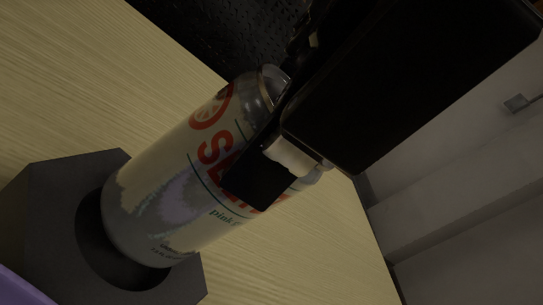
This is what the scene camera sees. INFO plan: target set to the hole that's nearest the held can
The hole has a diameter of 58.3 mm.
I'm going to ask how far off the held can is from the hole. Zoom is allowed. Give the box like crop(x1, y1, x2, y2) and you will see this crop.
crop(0, 55, 250, 305)
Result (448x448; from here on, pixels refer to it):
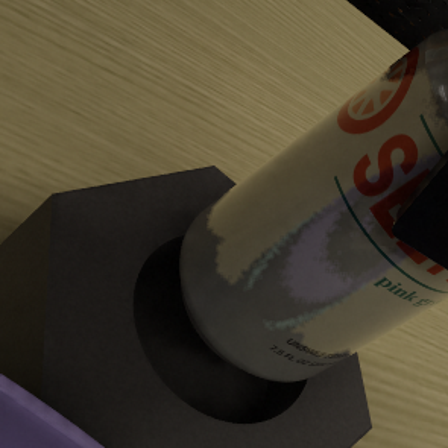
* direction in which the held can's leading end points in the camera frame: [-0.78, 0.51, 0.37]
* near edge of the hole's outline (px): (158, 376)
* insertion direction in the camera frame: [-0.76, 0.53, 0.37]
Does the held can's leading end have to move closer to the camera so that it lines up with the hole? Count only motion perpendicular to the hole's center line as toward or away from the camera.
yes
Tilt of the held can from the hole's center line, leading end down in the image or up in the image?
up
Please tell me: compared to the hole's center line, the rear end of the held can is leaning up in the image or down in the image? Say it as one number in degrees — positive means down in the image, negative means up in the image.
+2
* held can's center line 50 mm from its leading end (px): (371, 218)
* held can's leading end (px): (249, 300)
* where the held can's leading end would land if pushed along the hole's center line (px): (245, 303)
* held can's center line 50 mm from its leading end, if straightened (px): (368, 214)
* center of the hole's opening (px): (231, 322)
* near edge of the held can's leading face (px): (196, 337)
